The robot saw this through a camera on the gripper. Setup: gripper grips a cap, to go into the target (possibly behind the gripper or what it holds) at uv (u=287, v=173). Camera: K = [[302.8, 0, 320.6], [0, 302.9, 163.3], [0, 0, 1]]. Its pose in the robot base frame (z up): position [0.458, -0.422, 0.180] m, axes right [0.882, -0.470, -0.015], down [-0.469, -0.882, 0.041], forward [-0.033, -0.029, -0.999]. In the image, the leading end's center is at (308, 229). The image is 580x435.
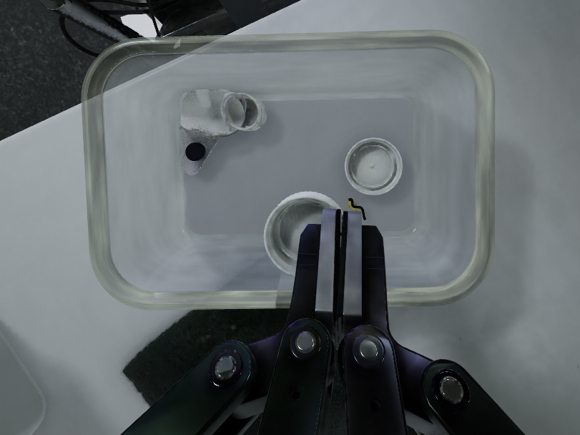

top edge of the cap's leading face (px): (308, 190)
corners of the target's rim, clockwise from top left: (85, 46), (487, 35), (487, 298), (99, 303)
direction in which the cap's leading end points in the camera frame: [0.03, -0.12, 0.99]
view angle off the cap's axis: 19.4 degrees
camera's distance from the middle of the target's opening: 12.9 cm
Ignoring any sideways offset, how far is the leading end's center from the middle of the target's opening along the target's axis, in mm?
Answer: Hard to tell from nearly end-on: about 1 to 14 mm. A side view would help.
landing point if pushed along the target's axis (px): (309, 225)
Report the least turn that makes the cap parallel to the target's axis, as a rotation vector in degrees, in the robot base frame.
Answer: [-3, 3, 0]
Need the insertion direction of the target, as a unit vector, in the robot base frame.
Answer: [0.00, 0.00, -1.00]
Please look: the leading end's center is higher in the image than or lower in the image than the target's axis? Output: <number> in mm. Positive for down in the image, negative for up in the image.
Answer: +22
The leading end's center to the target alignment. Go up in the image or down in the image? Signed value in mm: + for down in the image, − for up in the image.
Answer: -22
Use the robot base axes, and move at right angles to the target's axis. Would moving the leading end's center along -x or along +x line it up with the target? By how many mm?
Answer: 2 mm +x
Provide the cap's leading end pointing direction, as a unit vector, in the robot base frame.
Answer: [0.05, 0.06, -1.00]
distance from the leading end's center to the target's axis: 24 mm
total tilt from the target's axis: 4.5 degrees
